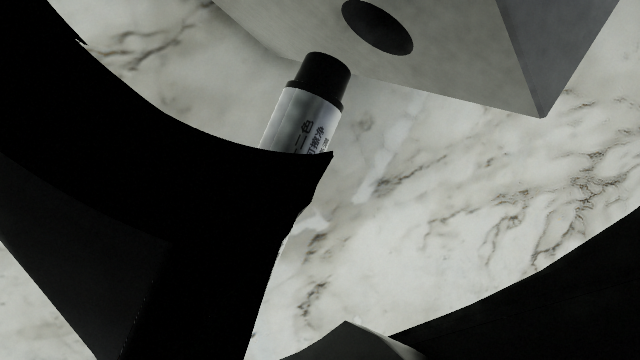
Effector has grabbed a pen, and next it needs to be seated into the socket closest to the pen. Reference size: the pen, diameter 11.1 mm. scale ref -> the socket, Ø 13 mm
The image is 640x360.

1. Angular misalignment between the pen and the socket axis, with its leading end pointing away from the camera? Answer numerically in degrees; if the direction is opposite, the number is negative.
5

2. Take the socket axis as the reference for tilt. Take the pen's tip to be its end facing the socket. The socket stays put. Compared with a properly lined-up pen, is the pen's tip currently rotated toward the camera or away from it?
The tip is rotated 5° away from the camera.

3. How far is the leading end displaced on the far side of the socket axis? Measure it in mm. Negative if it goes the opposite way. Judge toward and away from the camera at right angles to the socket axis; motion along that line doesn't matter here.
8

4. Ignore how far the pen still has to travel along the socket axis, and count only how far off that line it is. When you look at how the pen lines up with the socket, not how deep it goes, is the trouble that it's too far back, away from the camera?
Yes

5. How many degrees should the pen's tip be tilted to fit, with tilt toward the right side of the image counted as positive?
8°

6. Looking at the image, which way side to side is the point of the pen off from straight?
Left

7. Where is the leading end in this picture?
(329, 64)

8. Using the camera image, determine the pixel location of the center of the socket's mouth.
(376, 29)

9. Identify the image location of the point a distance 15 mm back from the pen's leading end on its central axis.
(295, 140)

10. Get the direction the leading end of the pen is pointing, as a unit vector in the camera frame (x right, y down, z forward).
[0.39, -0.92, 0.06]

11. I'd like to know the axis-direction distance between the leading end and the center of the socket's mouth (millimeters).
6 mm

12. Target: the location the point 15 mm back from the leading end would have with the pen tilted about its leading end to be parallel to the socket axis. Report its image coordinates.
(285, 136)

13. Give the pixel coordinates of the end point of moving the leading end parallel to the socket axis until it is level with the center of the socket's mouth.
(348, 33)
